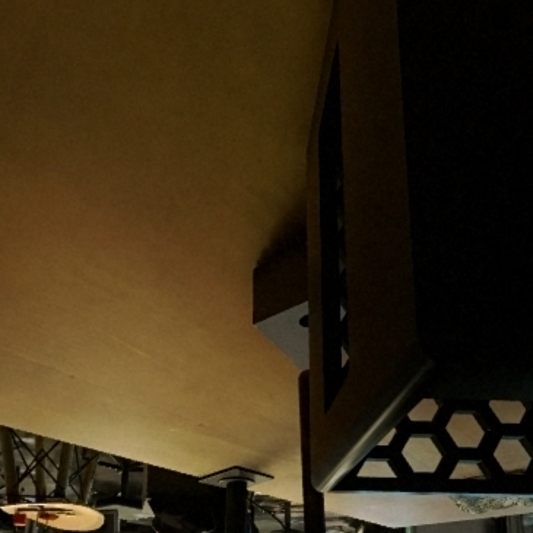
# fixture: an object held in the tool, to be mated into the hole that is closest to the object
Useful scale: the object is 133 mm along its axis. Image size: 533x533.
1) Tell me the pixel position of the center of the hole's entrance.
(309, 320)
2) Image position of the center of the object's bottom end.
(307, 373)
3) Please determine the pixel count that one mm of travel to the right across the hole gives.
2.0
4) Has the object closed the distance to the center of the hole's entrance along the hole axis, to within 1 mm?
no
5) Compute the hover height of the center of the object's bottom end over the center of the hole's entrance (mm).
28.4 mm
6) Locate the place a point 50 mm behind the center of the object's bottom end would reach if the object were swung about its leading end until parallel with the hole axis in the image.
(308, 470)
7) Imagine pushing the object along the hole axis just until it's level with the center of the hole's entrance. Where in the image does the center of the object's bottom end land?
(306, 322)
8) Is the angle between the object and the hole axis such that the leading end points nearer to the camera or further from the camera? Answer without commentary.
further
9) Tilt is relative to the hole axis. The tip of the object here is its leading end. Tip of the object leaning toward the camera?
No
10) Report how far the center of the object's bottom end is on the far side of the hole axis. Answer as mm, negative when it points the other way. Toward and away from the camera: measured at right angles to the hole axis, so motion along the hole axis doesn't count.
0.7
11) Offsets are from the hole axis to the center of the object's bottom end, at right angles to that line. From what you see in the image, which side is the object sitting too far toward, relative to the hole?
The left
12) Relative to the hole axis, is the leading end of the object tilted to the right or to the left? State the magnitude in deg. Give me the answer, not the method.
left, 1.6 degrees
